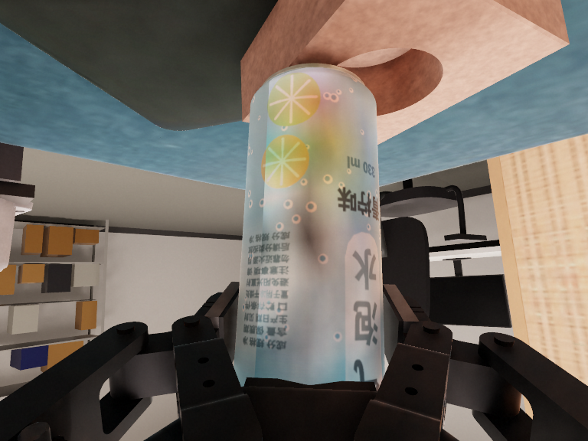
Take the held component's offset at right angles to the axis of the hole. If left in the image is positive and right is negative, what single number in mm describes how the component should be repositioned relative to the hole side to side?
-28.8 mm
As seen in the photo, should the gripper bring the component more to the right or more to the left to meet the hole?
It should bring it more to the right.
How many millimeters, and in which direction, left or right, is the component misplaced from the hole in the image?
28.8 mm, left
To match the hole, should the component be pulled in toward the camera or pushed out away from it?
Pushed out
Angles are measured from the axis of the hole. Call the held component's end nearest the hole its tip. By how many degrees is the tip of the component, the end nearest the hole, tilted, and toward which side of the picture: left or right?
4° to the right
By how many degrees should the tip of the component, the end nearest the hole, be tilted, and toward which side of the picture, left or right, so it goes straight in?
4° to the left
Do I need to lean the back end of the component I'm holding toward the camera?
No.
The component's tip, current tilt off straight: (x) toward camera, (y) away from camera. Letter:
y
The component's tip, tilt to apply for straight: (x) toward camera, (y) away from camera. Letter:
x
